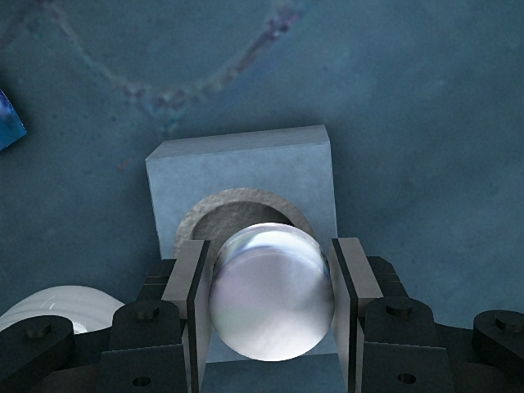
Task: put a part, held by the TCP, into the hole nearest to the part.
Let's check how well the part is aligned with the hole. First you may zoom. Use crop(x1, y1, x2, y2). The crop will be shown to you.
crop(130, 90, 400, 360)
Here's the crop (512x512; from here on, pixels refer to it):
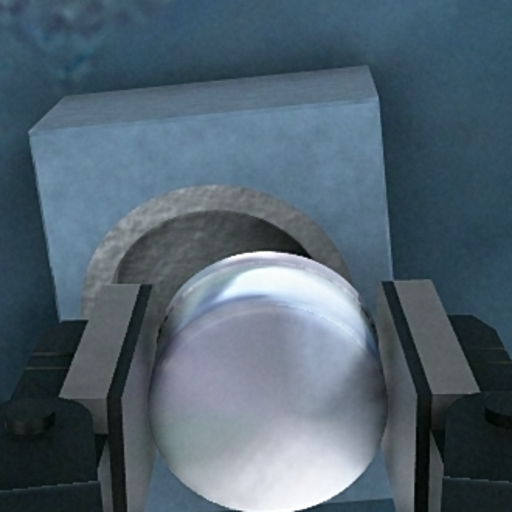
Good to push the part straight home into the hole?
Not yet. Shift the part 7.9 mm left and 5.0 mm to the far side. Then slide it straight in.
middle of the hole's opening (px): (218, 315)
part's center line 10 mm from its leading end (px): (267, 380)
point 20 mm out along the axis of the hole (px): (208, 367)
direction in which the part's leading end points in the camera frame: [0.02, -0.31, 0.95]
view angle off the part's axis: 25 deg
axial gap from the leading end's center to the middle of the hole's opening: 22.2 mm
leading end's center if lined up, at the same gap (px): (207, 373)
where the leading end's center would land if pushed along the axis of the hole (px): (271, 292)
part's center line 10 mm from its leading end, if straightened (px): (265, 378)
